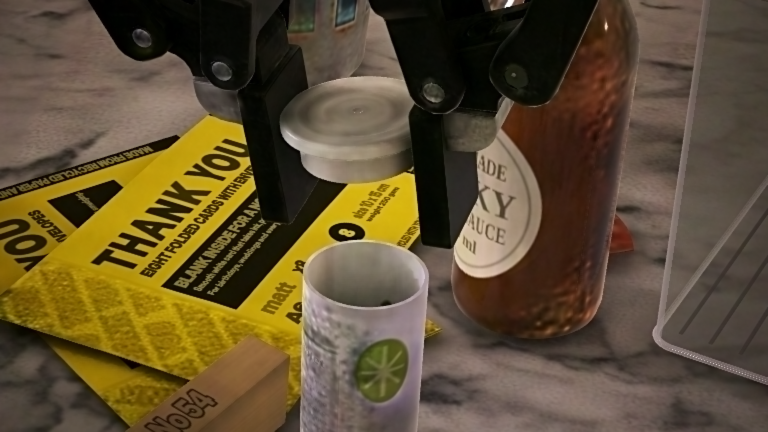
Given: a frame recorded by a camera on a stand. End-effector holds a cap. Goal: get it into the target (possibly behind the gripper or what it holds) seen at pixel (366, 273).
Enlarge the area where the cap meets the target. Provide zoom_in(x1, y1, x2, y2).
zoom_in(230, 60, 590, 420)
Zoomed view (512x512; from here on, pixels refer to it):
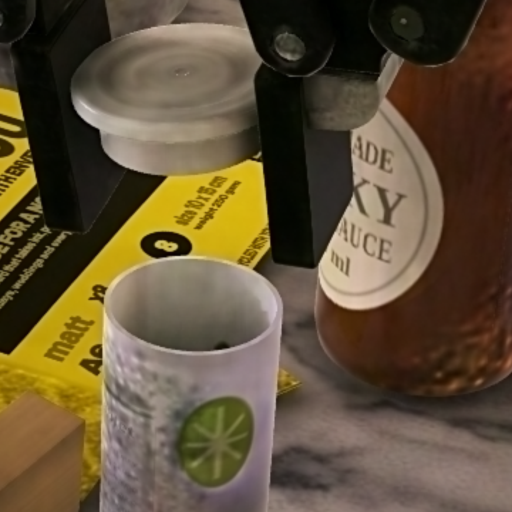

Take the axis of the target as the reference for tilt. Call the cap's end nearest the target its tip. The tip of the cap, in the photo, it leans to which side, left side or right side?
right

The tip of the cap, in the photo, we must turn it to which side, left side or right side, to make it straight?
left
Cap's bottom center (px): (187, 132)
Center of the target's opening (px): (193, 304)
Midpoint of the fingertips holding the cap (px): (201, 218)
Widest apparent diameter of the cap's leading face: 172 px
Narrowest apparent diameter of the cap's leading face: 83 px
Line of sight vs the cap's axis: 61.2°
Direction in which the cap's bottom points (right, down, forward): [0.07, 0.85, 0.52]
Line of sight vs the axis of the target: 56.4°
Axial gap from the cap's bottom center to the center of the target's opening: 33 mm
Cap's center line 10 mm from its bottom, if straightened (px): (189, 76)
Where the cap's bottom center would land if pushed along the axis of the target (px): (179, 303)
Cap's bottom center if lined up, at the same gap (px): (202, 133)
